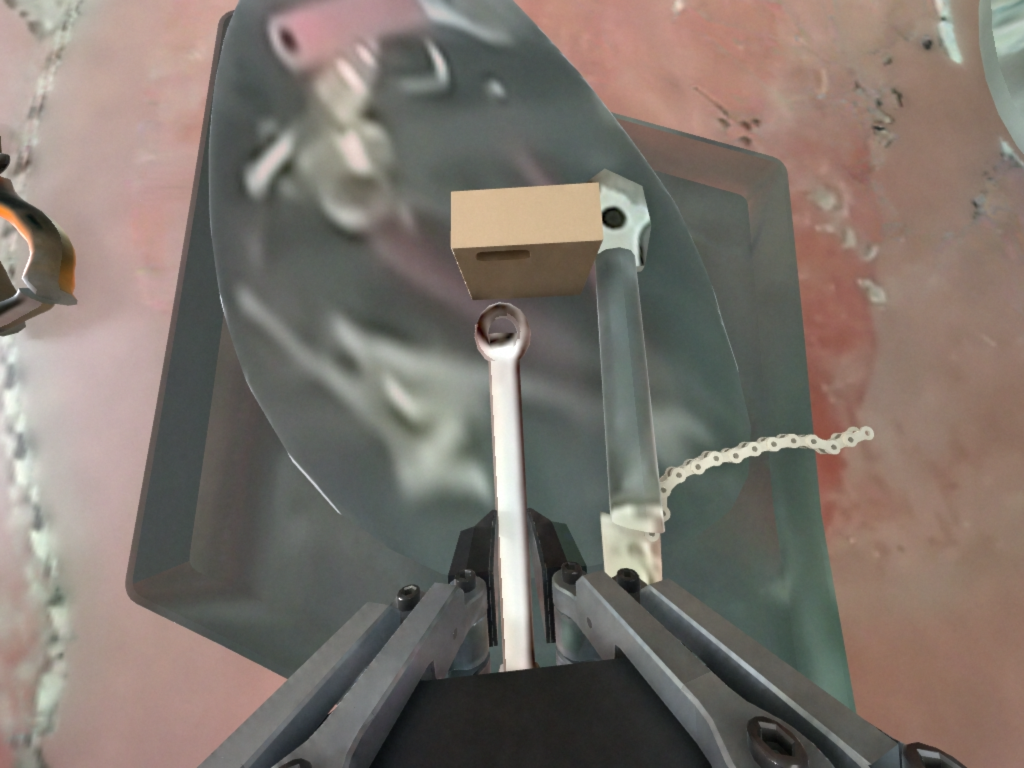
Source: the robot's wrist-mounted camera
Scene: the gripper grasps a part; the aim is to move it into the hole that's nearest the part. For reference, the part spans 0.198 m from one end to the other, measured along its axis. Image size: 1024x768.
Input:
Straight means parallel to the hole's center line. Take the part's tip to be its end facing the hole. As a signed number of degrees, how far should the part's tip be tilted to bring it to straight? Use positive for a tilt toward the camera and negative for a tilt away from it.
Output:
-9°
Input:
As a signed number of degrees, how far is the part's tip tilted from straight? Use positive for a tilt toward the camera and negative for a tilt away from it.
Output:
+9°
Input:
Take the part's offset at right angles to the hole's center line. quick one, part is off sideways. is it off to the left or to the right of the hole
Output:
to the left
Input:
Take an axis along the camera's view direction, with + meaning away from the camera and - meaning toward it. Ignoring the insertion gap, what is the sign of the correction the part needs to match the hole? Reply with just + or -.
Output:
+
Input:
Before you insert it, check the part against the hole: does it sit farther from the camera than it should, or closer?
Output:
Closer
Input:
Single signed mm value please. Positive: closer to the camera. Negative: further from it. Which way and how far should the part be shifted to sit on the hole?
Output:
-3.6
